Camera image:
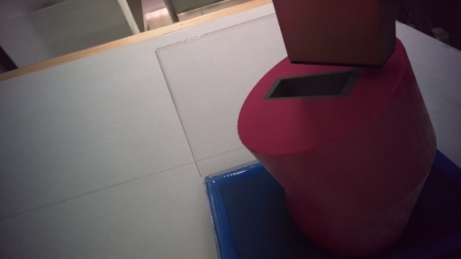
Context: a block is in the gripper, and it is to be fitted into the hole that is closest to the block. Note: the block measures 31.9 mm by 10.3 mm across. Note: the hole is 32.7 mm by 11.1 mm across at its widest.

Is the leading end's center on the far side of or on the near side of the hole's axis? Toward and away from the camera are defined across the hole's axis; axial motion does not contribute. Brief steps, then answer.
Leading end at (337, 57), hole at (306, 85)
Gap along the axis ≈ 6.7 mm
Pushed straight in, it lands at (345, 72)
Its miss has a component of 7.9 px to the near side
Scale that way ≈ 1.48 px/mm
Offset = 7.9 / 1.48 = 5.3 mm
=> Near side
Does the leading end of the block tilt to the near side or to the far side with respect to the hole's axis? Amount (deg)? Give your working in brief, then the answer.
Leading end at (337, 57)
10 mm back along its center line: (333, 29)
If it were straight, that would be at (324, 33)
The difference has a component of 0.3 px to the near side
At about 1.36 px/mm, that's 0.3 / 1.36 = 0.2 mm
Its tail end leans asin(0.2 / 10) = 1° that way, so its leading end points to the far side
=> Far side, 1 degree
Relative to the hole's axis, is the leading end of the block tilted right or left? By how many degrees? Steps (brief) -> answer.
Leading end at (337, 57)
10 mm back along its center line: (333, 29)
If it were straight, that would be at (324, 33)
The difference has a component of 9.0 px right
At about 3.54 px/mm, that's 9.0 / 3.54 = 2.5 mm
Its tail end leans asin(2.5 / 10) = 14° that way, so its leading end points left
=> Left, 14 degrees
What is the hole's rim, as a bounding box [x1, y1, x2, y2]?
[268, 70, 352, 98]
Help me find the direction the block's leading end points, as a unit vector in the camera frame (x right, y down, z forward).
[0.37, 0.72, 0.58]
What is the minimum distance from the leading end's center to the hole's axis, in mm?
14.7 mm
